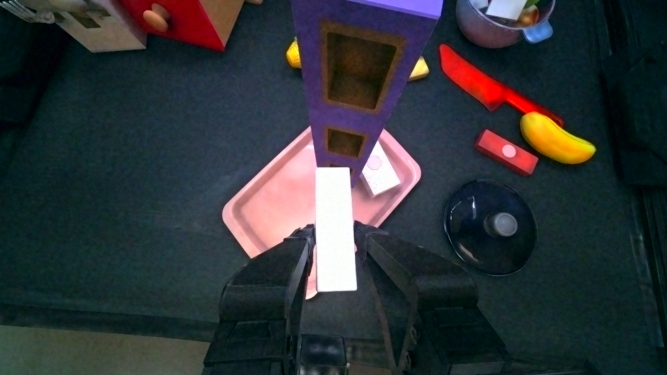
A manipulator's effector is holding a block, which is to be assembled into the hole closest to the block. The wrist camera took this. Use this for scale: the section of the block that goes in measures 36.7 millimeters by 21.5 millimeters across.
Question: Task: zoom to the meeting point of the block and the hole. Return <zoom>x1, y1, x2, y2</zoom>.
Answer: <zoom>170, 80, 440, 350</zoom>
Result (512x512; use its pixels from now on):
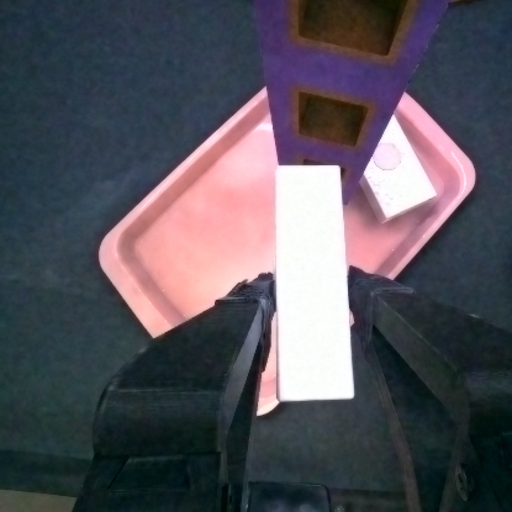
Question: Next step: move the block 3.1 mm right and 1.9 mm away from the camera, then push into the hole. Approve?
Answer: Not yet. Swing the block's back end 14.7° left and 9.2° away from the camera, pivoting on its leading end. Then make that move, and push it straight in.
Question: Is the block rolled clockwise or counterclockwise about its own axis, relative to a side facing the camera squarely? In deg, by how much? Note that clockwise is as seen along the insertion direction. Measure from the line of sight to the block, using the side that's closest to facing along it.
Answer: Clockwise, 3.1°
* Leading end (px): x=305, y=186
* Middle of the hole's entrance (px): x=329, y=122
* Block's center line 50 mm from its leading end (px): x=310, y=327
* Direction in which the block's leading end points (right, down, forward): [-0.03, -0.94, 0.35]
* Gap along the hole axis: 27.4 mm
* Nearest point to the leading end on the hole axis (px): x=313, y=189
